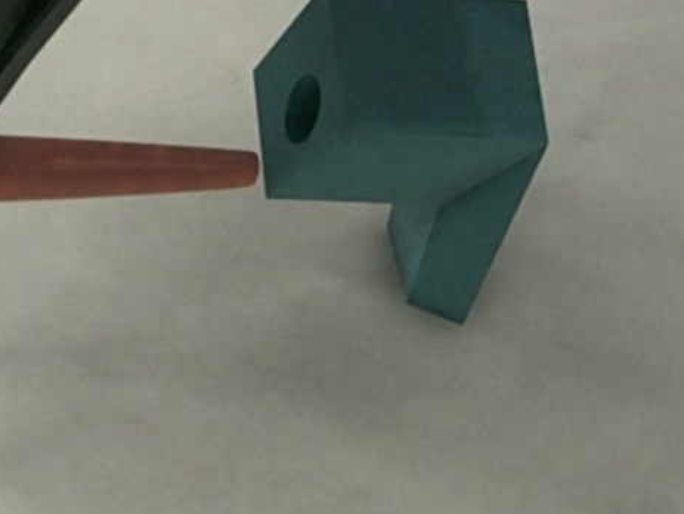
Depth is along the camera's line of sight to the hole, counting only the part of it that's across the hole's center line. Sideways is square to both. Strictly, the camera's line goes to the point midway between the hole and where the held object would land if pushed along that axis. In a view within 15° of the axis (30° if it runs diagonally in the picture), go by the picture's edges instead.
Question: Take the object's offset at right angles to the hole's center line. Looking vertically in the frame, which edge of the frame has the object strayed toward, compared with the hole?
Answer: The bottom edge
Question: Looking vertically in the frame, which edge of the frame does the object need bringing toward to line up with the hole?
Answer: The top edge
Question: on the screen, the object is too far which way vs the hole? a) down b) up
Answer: a
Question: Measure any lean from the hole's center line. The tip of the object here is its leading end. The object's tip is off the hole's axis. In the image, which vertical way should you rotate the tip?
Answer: Down
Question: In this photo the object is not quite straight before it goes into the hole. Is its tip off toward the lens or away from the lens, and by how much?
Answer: Toward the lens, 8.6°
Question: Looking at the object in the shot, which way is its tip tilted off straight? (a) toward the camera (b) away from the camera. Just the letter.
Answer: a
